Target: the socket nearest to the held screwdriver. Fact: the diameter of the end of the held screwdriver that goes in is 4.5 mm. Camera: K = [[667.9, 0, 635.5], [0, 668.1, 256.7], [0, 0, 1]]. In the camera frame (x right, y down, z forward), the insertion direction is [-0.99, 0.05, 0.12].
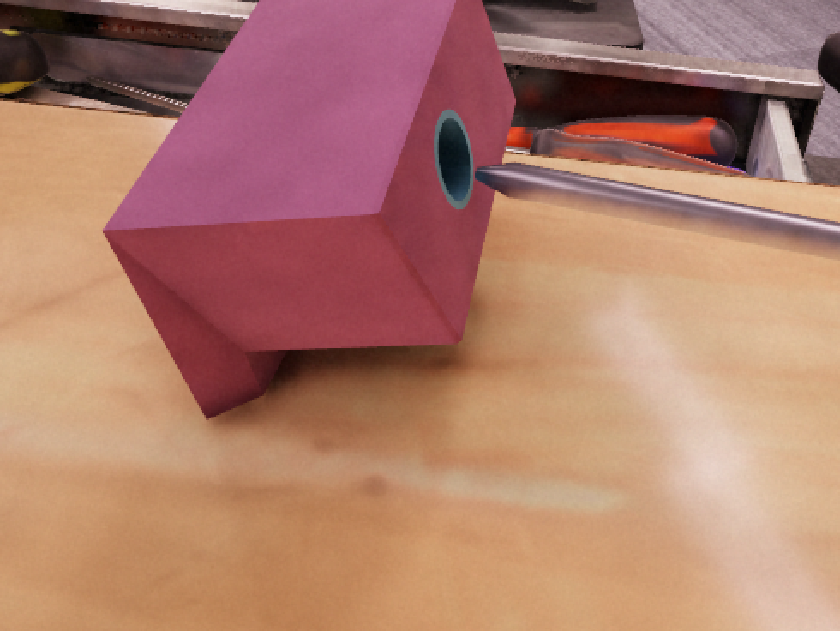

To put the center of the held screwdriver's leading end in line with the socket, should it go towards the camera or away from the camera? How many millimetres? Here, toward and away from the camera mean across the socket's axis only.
2.5 mm towards
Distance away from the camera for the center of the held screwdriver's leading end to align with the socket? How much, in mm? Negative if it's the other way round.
-2.5
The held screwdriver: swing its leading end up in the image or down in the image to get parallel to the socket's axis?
down
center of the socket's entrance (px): (455, 159)
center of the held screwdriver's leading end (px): (477, 173)
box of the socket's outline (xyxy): [438, 117, 470, 201]
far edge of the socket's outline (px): (470, 159)
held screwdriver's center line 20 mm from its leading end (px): (639, 205)
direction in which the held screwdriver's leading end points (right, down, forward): [-0.98, -0.20, 0.09]
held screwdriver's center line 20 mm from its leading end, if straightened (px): (641, 162)
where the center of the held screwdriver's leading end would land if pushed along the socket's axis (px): (464, 174)
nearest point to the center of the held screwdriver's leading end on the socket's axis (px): (468, 158)
